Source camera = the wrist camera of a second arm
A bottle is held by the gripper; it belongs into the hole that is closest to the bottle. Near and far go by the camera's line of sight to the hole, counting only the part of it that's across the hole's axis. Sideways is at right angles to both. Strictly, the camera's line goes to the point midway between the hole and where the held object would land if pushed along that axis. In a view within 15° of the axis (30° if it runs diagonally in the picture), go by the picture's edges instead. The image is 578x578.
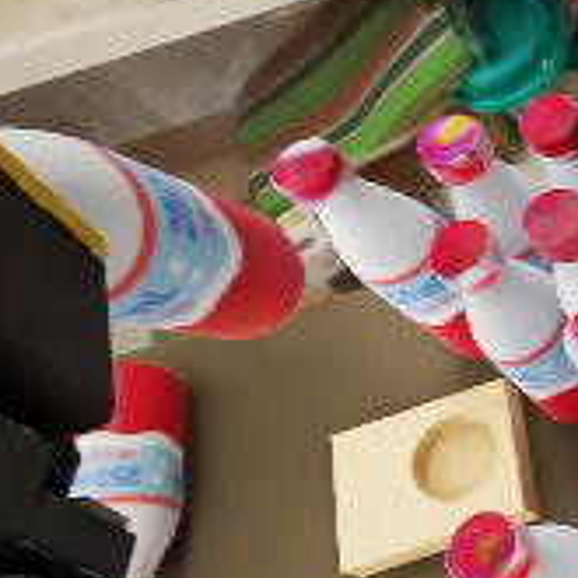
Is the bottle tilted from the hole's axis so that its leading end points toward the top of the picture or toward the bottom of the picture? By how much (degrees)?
Up, 10°

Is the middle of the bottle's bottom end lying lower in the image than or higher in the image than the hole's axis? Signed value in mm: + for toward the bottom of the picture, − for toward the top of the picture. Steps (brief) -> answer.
Leading end at (239, 275), hole at (453, 456)
Gap along the axis ≈ 143.3 mm
Pushed straight in, it lands at (470, 415)
Its miss has a component of 44.8 px toward the top of the picture
Scale that way ≈ 1.98 px/mm
Offset = 44.8 / 1.98 = 22.6 mm
Final answer: -22.6

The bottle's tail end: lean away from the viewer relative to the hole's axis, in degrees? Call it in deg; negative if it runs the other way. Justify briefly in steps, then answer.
If it were straight, the bottle would be seen about 53° from end-on
It's seen about 28° from end-on
Its tail end leans 53 - 28 = 25° toward the viewer, so its leading end points away from the viewer
Final answer: -25

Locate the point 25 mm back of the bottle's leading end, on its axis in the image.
(195, 262)

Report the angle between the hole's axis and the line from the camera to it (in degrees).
38°

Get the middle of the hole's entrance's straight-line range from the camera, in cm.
46.4 cm

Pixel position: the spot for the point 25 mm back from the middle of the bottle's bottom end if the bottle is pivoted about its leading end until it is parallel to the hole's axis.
(175, 236)
